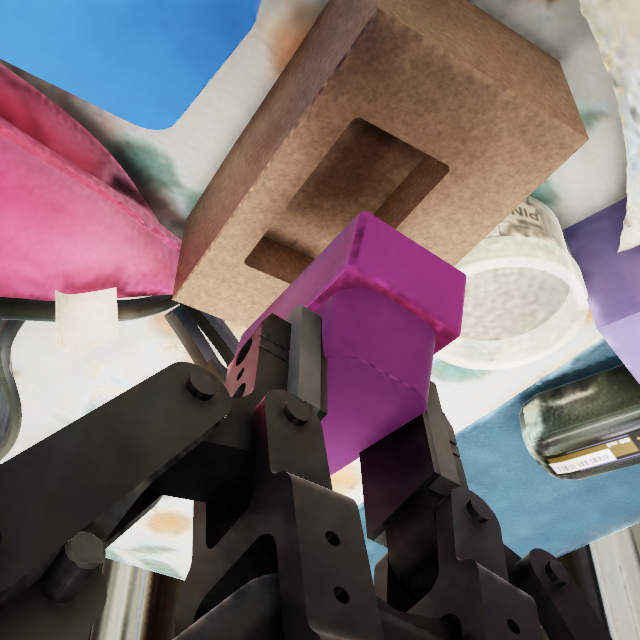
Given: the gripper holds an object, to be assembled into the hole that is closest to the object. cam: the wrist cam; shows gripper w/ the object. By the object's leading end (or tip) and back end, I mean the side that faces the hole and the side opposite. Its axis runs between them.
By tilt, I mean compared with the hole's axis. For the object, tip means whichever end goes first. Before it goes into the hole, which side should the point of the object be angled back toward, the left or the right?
It should be angled back toward the left.
